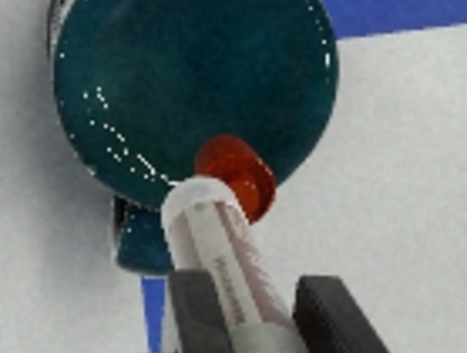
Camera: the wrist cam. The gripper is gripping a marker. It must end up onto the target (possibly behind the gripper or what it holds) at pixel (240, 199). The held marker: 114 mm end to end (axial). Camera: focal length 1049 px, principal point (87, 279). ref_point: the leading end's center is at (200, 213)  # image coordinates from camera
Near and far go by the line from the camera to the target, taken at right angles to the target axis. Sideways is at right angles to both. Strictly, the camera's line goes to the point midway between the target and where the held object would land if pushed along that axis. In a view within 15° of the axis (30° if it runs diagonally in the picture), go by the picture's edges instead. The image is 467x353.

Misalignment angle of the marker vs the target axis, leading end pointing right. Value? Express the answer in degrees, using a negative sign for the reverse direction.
-1
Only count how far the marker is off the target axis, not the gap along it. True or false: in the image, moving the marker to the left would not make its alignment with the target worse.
False
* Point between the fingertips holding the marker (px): (247, 328)
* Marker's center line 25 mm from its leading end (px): (213, 250)
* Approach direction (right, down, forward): [-0.01, -0.39, 0.92]
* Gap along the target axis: 0.0003 m
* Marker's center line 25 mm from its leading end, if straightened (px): (213, 253)
